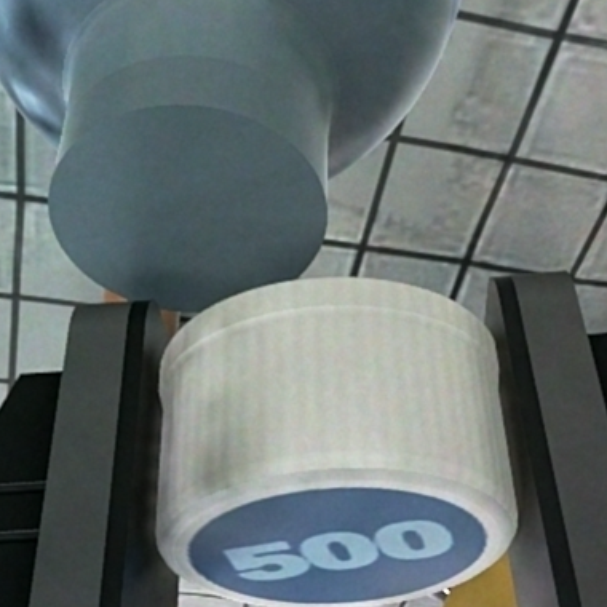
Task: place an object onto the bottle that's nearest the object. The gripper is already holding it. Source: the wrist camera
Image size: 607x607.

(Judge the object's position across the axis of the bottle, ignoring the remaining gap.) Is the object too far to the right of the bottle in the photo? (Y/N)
Y
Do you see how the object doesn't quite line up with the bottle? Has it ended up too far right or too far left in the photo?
It's ended up too far right.
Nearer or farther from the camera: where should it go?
nearer
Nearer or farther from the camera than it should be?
farther
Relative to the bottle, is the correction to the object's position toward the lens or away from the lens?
Toward the lens
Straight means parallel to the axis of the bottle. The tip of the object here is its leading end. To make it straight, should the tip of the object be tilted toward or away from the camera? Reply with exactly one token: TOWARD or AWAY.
AWAY
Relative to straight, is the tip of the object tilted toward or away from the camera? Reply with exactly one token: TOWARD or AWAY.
TOWARD
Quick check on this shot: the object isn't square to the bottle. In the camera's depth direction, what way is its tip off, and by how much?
Toward the camera, 10°
